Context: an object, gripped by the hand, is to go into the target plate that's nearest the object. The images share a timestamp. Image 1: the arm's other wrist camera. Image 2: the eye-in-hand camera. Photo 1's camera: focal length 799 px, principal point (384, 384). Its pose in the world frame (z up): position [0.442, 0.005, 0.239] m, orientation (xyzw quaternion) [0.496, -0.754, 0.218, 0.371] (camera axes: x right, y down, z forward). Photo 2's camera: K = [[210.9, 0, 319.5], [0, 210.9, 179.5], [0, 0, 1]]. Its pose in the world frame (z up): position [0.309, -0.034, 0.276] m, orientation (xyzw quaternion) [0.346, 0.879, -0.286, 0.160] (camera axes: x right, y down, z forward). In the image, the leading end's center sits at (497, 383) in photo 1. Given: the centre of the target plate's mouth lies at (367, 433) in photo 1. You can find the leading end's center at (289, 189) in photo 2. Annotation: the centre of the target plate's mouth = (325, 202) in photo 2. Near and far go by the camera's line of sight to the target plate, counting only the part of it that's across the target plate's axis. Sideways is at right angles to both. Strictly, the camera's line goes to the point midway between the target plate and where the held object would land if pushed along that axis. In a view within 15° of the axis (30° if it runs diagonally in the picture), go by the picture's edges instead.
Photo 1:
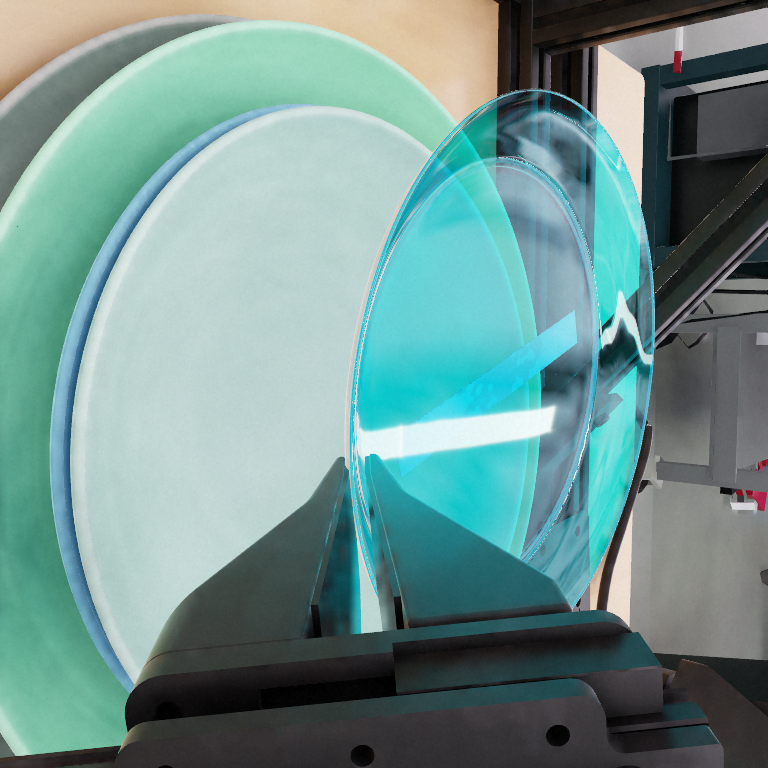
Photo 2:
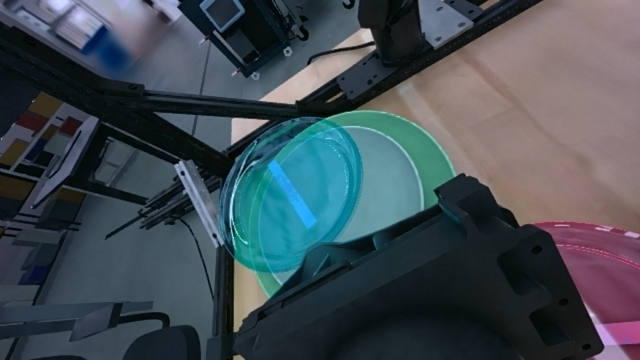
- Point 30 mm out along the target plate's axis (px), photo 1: (445, 441)
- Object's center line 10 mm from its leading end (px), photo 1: (528, 388)
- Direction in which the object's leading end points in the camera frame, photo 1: [-0.77, -0.12, 0.63]
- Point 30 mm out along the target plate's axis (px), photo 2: (311, 193)
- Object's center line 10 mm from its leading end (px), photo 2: (284, 185)
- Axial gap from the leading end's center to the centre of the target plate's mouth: 42 mm
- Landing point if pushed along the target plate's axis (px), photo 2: (311, 202)
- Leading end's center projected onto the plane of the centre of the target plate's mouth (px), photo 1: (384, 378)
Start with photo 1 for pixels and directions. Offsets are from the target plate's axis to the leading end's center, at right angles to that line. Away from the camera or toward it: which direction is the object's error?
Away from the camera.
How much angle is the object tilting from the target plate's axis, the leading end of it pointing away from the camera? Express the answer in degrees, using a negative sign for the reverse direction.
0
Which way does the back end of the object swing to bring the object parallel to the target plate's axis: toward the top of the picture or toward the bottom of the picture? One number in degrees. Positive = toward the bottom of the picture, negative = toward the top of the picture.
-5
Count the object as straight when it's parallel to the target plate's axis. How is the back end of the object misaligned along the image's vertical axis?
Tilted down
